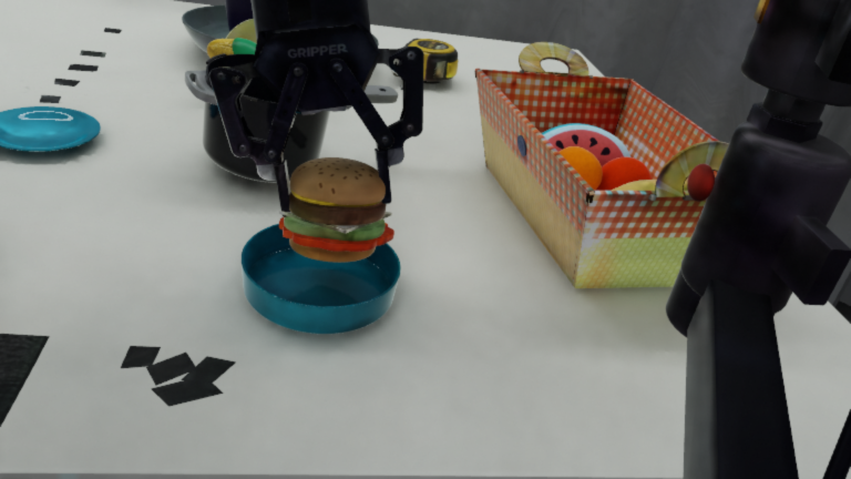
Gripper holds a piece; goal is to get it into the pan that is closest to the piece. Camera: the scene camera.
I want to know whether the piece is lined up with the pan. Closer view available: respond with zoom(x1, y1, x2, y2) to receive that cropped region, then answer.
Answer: zoom(130, 50, 480, 400)
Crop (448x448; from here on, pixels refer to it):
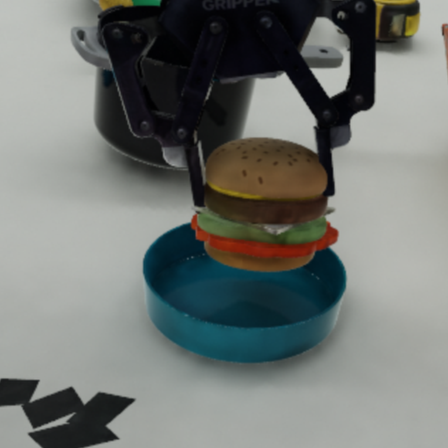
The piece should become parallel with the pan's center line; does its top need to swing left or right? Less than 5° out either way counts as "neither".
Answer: neither
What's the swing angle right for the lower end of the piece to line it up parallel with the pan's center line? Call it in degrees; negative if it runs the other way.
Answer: -1.1
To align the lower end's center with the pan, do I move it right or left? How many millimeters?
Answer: left, 6.0 mm
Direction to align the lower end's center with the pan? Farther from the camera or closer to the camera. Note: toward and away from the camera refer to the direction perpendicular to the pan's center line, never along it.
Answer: closer
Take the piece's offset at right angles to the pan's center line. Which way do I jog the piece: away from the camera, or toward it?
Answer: toward
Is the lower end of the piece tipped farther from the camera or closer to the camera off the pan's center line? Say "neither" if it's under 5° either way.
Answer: closer
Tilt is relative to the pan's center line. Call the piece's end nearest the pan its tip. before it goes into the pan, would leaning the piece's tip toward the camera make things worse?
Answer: yes
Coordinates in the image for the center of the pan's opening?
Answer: [246, 268]
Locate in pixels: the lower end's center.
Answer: [259, 254]
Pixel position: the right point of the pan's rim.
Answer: [344, 277]
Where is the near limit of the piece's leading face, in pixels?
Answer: [257, 273]
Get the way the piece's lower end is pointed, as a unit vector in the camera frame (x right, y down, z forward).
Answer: [-0.12, 0.94, 0.32]
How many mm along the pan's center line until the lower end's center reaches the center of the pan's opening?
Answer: 8.8 mm
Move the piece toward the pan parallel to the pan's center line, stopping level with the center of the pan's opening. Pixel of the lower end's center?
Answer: [257, 267]
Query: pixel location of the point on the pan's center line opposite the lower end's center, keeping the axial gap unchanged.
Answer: [248, 255]
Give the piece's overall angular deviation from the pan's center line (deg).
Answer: 12.1°
